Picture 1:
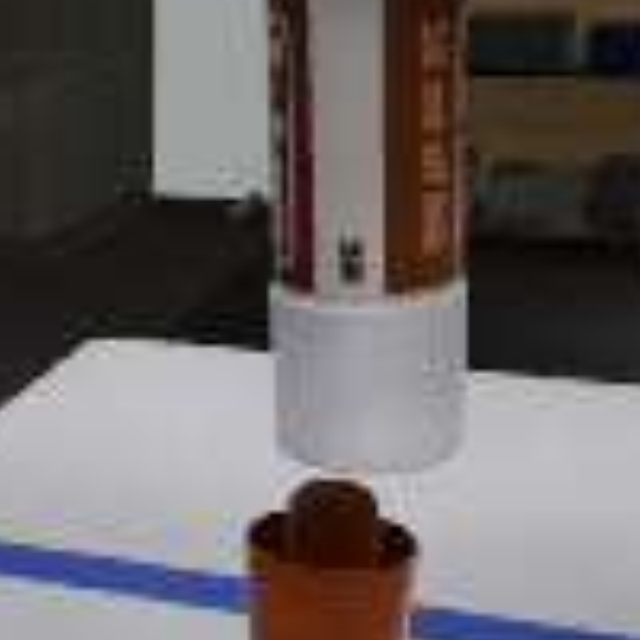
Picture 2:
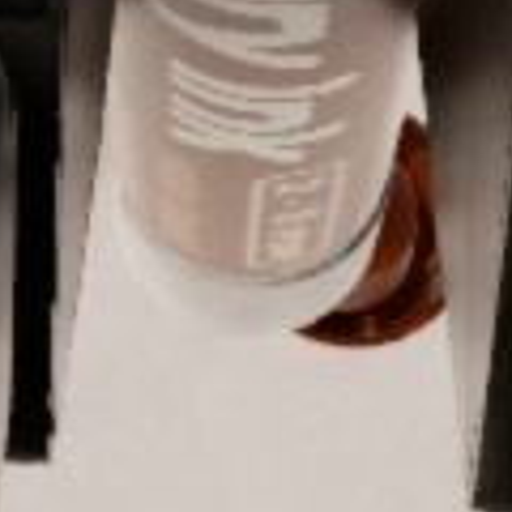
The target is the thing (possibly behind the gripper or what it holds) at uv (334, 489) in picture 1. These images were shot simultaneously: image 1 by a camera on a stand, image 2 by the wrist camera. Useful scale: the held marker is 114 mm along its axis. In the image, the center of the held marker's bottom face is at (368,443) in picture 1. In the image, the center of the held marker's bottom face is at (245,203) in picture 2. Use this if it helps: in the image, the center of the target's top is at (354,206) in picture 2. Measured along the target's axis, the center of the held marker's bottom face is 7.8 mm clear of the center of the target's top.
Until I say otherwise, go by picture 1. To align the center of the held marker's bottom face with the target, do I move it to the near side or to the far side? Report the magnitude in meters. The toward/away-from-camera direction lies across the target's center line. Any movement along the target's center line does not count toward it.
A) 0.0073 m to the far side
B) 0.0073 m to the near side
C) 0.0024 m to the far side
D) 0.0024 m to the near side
A
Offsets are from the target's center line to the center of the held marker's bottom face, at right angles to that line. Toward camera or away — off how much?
7.3 mm toward the camera.
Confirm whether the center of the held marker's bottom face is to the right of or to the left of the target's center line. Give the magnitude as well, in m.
Right, 0.0031 m
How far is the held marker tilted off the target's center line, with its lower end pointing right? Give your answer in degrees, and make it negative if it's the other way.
4
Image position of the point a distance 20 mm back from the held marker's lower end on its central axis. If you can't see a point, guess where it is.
(366,243)
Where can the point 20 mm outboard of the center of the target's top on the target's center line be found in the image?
(345,303)
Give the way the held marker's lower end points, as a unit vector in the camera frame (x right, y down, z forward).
[0.10, 0.95, 0.31]
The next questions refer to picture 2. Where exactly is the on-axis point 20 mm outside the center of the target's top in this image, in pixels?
(373,156)
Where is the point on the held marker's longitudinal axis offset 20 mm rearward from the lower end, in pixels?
(252,124)
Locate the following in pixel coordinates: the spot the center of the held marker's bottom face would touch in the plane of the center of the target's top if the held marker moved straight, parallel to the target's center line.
(242,221)
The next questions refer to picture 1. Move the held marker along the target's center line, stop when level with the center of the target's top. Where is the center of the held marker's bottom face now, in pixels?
(363,517)
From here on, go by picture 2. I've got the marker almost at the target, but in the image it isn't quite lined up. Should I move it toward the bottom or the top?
top
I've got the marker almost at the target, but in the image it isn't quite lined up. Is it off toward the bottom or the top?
bottom
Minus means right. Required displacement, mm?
-7.9 mm
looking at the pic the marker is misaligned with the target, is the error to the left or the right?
to the left
